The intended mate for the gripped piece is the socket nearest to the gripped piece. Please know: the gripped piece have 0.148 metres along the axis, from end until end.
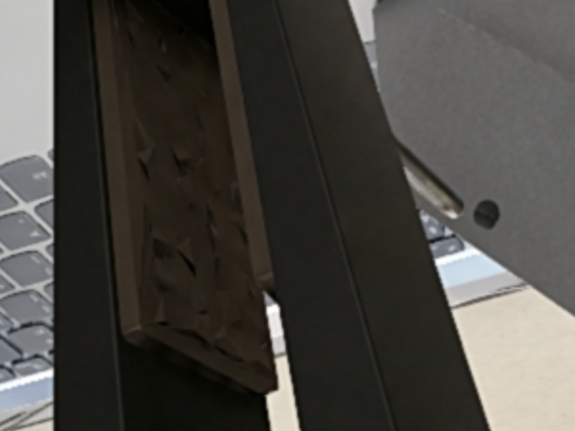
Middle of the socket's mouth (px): (486, 214)
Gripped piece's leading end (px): (462, 215)
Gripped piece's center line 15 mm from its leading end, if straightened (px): (422, 198)
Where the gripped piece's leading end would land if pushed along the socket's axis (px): (510, 235)

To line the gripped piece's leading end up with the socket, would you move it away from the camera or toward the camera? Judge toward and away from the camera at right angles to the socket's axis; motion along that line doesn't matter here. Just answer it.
Away

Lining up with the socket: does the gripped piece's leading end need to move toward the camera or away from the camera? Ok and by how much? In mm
Away, 6.7 mm

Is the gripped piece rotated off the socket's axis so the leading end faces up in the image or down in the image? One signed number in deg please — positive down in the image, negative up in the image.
+9

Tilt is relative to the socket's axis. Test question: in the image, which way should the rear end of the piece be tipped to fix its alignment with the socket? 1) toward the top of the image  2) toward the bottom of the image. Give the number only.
2

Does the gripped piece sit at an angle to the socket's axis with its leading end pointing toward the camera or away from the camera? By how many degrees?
Away, 2°

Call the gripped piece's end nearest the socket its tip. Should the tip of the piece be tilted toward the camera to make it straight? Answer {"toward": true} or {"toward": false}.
{"toward": true}

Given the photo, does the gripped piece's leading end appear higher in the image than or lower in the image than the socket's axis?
Lower

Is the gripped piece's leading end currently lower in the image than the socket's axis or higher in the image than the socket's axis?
Lower
